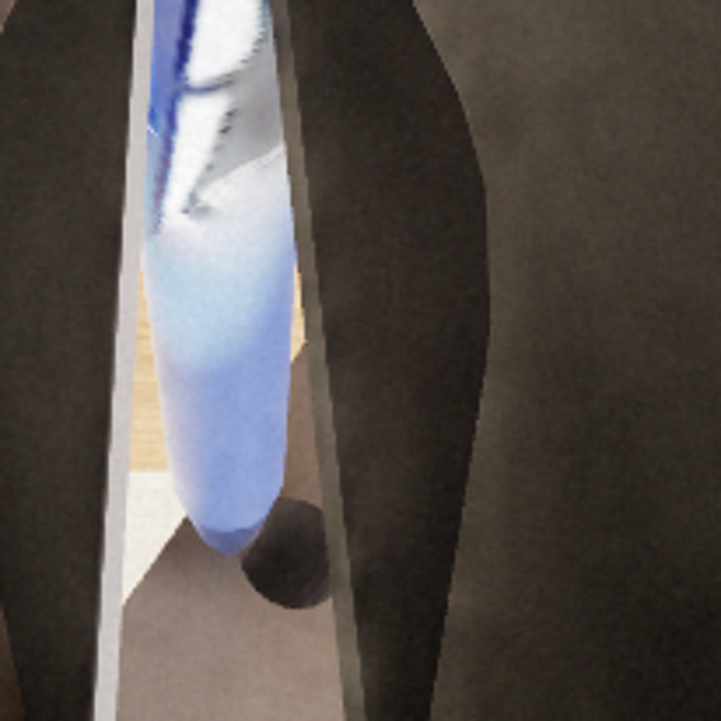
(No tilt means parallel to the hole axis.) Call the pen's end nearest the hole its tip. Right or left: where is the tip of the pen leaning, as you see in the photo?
right

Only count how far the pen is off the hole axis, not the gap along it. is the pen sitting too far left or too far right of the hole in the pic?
too far left

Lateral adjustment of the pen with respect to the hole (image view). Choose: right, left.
Right

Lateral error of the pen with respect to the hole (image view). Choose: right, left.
Left

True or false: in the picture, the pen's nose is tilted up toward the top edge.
True

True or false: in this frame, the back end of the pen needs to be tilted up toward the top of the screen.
True

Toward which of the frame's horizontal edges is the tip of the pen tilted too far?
Toward the top edge
